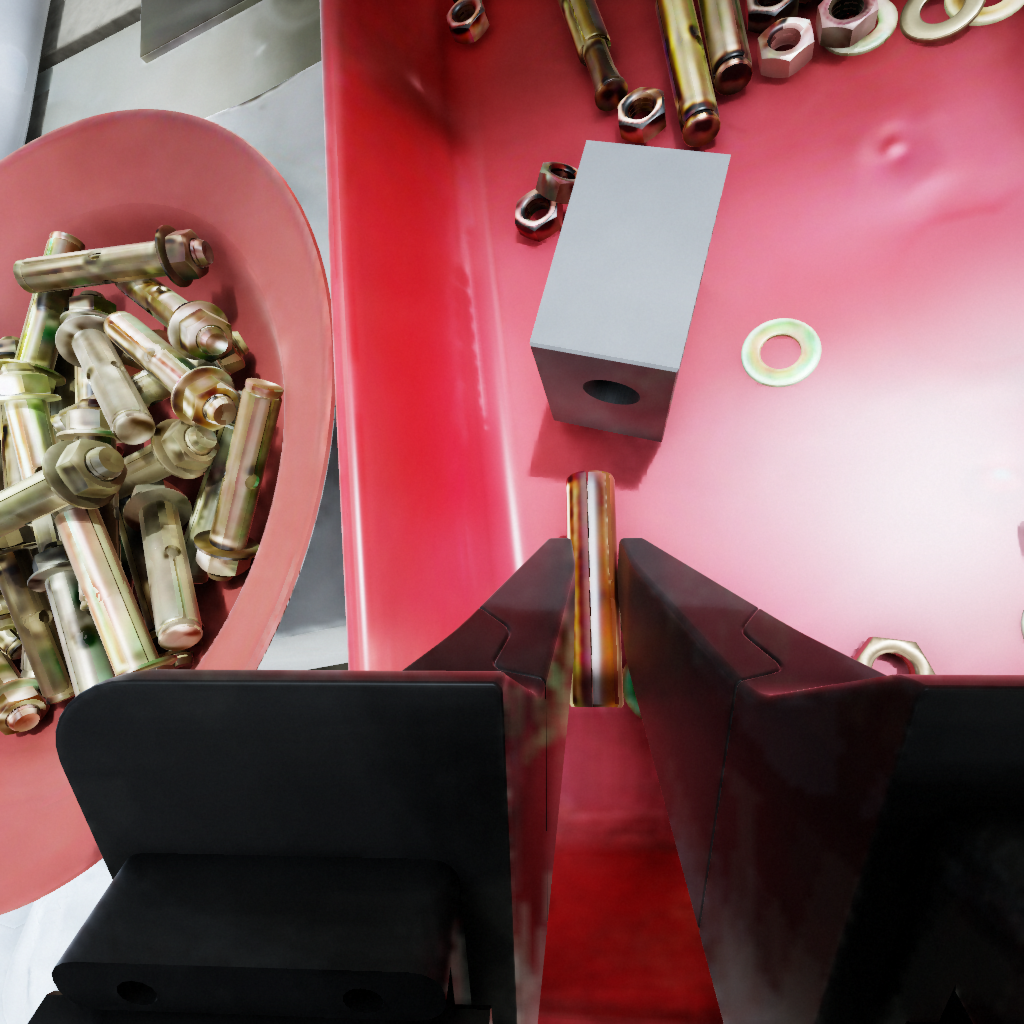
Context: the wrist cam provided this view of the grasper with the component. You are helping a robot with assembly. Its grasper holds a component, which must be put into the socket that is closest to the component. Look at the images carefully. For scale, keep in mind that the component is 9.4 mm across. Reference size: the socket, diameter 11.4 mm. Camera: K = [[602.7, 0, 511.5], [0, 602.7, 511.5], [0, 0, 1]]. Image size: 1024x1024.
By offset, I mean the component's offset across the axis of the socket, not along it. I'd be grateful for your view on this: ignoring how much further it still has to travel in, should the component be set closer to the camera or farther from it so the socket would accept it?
closer
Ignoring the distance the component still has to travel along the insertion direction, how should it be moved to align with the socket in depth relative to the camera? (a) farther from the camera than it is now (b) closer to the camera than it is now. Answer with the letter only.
b
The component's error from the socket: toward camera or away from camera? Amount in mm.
Away from camera, 2 mm.
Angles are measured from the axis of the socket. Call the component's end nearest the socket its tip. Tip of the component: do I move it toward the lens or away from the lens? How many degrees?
Toward the lens, 8.5°
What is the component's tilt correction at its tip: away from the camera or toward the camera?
The tip needs 8.5° toward the camera.
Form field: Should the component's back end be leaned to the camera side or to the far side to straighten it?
The back end should be leaned 8.5° to the far side.
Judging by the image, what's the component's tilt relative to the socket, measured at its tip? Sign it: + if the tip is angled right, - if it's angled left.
-14.9°
